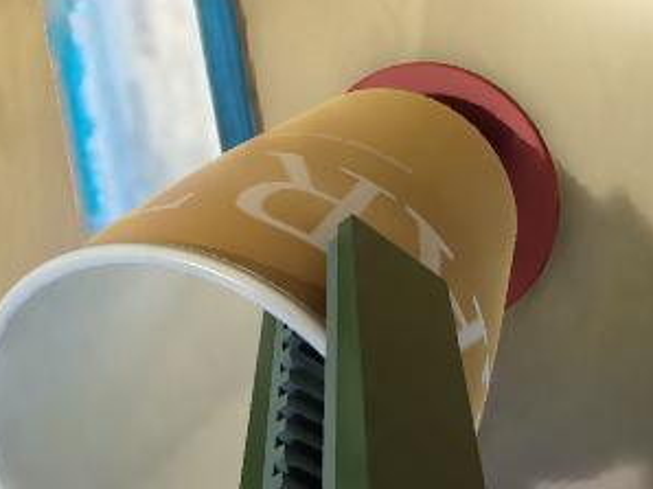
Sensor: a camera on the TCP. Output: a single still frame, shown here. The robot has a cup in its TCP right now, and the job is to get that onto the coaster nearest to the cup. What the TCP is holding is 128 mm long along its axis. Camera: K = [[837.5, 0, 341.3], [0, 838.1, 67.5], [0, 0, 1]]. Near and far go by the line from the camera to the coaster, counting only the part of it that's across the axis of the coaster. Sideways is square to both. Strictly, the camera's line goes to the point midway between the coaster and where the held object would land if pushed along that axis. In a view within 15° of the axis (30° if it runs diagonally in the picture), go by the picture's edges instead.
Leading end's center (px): [394, 204]
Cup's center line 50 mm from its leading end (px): [337, 279]
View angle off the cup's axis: 28°
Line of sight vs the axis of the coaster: 26°
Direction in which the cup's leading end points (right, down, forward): [0.34, -0.23, 0.91]
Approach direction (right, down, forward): [0.47, -0.06, 0.88]
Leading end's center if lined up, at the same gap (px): [397, 209]
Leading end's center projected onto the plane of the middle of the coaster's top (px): [419, 191]
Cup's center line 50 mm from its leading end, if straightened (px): [312, 245]
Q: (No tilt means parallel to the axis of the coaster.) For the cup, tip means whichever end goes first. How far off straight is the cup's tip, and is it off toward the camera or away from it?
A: 2°, away from the camera
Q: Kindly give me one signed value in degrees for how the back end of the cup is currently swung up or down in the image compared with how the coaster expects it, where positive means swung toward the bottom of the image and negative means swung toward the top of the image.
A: +12°
